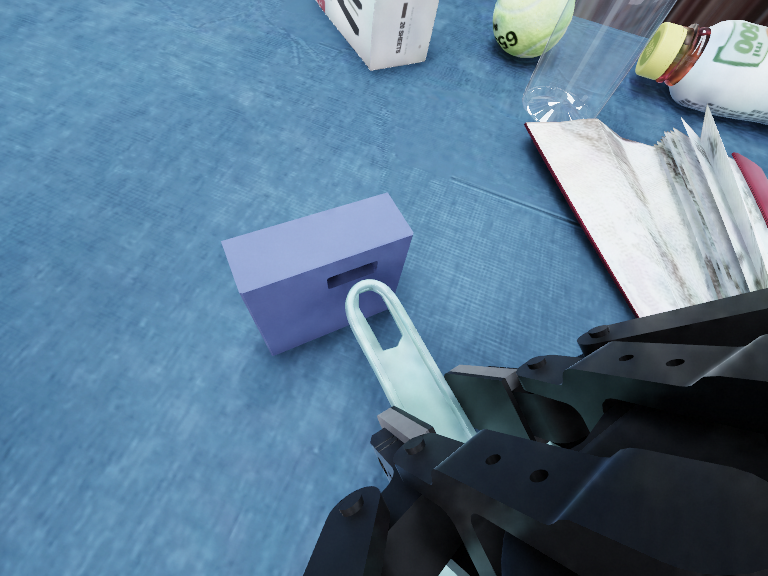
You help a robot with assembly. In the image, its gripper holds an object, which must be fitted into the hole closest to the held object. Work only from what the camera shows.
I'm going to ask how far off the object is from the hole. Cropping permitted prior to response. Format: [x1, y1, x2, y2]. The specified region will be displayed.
[300, 250, 520, 470]
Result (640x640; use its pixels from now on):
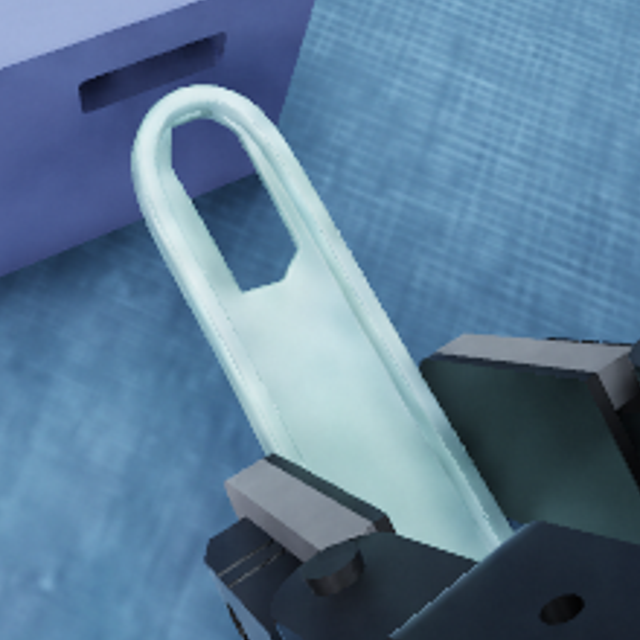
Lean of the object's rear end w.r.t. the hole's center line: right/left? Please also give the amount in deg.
Right, 2 degrees
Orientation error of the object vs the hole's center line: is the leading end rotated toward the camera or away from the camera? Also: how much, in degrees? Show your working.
If it were straight, the object would be seen about 65° from end-on
It's seen about 77° from end-on
Its rear end leans 77 - 65 = 12° away from the camera, so its leading end points toward the camera
Final answer: Toward, 12 degrees
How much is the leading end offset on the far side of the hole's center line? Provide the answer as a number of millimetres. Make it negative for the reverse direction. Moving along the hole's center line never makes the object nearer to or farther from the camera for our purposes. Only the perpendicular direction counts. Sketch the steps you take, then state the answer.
Leading end at (169, 98), hole at (154, 72)
Gap along the axis ≈ 4.6 mm
Pushed straight in, it lands at (156, 72)
Its miss has a component of 0.4 px away from the camera
Scale that way ≈ 3.29 px/mm
Offset = 0.4 / 3.29 = 0.1 mm
Final answer: 0.1
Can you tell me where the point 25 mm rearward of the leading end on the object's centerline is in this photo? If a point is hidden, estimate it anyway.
(259, 258)
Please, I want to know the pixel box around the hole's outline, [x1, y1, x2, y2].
[78, 29, 228, 115]
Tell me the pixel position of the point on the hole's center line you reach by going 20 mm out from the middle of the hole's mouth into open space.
(217, 193)
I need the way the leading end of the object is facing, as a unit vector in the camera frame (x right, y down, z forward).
[-0.49, -0.85, 0.17]
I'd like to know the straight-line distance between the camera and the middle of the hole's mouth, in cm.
14.2 cm
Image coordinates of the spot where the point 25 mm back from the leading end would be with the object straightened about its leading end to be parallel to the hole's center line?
(251, 255)
